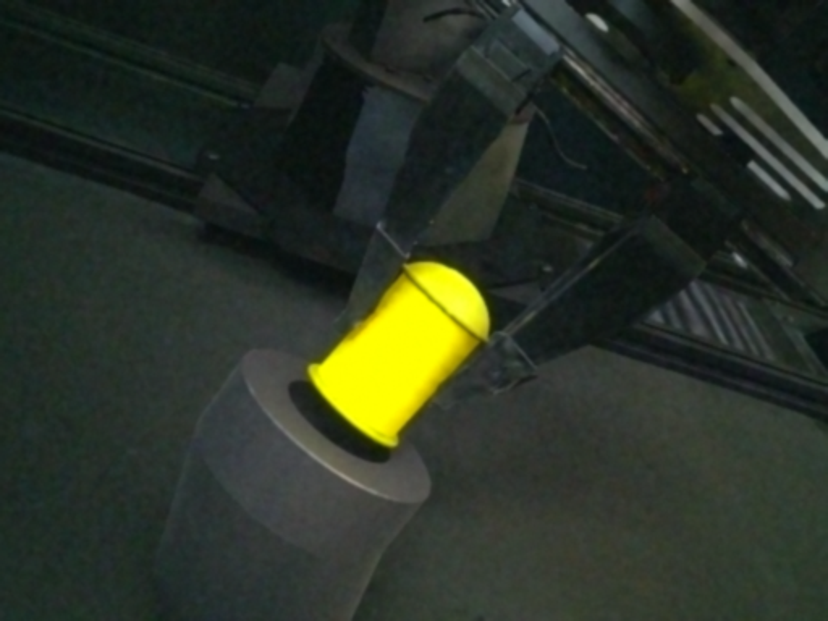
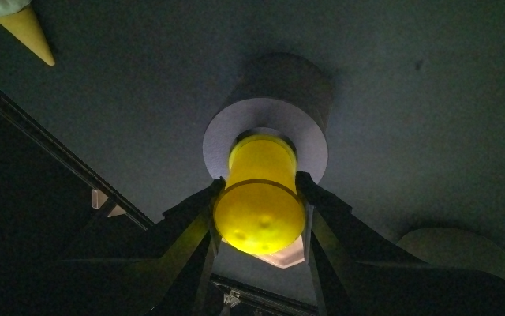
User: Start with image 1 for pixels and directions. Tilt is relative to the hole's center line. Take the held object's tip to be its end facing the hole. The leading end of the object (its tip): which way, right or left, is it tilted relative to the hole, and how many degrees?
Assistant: Left, 5°
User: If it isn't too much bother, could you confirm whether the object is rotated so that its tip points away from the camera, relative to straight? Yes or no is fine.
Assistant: No
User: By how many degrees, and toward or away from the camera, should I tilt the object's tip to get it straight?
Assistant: 6 degrees, away from the camera.
